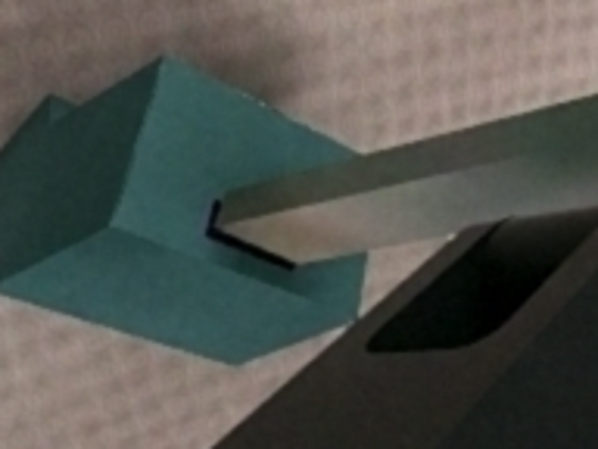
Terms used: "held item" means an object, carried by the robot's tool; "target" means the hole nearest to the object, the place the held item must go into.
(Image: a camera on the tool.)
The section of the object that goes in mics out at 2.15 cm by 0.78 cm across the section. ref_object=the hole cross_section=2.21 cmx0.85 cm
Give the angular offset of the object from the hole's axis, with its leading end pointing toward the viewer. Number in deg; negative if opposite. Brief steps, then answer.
Leading end at (263, 228)
50 mm back along its center line: (426, 191)
If it were straight, that would be at (436, 148)
The difference has a component of 22.0 px toward the viewer
At about 3.67 px/mm, that's 22.0 / 3.67 = 6.0 mm
Its rear end leans asin(6.0 / 50) = 7° that way, so its leading end points away from the viewer
Final answer: -7
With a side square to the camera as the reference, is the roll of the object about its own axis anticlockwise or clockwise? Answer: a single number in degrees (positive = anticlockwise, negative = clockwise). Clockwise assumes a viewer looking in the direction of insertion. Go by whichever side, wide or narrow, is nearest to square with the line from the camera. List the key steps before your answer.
Across its leading end, its midline runs from (257, 246) to (269, 210)
Square to the camera, that would run from (266, 247) to (260, 209)
So it's rolled about 31° clockwise
Final answer: -31
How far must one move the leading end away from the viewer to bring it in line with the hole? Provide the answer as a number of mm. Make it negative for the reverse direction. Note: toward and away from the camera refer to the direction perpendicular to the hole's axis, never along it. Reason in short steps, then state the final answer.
Leading end at (263, 228), hole at (254, 235)
Gap along the axis ≈ 2.5 mm
Pushed straight in, it lands at (255, 231)
Its miss has a component of 2.4 px away from the viewer
Scale that way ≈ 4.03 px/mm
Offset = 2.4 / 4.03 = 0.6 mm
Final answer: -0.6
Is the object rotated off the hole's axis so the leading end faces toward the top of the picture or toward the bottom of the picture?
Up
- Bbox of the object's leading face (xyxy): [212, 190, 310, 264]
